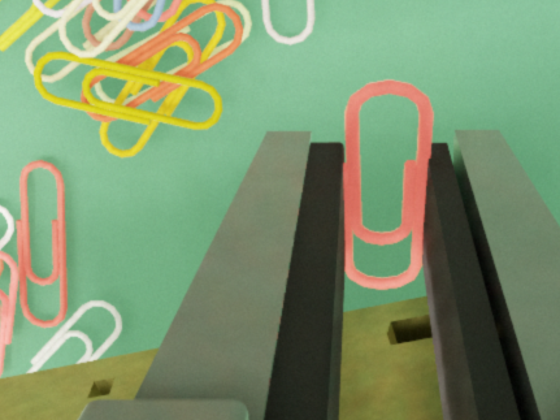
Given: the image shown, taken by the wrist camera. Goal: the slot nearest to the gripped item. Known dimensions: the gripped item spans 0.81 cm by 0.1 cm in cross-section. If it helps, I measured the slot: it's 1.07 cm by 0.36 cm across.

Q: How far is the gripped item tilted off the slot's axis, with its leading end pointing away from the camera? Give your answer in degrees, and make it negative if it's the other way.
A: 19
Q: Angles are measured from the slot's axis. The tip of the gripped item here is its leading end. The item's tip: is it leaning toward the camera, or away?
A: away
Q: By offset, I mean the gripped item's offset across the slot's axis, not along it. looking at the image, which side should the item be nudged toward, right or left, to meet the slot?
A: right
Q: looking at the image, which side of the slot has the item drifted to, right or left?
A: left
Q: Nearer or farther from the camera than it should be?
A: farther
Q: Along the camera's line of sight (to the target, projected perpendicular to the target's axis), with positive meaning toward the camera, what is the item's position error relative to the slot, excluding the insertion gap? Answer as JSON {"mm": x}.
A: {"mm": -0.7}
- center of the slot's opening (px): [436, 324]
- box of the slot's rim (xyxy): [386, 305, 487, 344]
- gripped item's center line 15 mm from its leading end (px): [382, 188]
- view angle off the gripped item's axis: 36°
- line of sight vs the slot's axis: 51°
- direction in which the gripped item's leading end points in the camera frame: [0.01, 0.70, 0.71]
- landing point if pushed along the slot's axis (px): [396, 332]
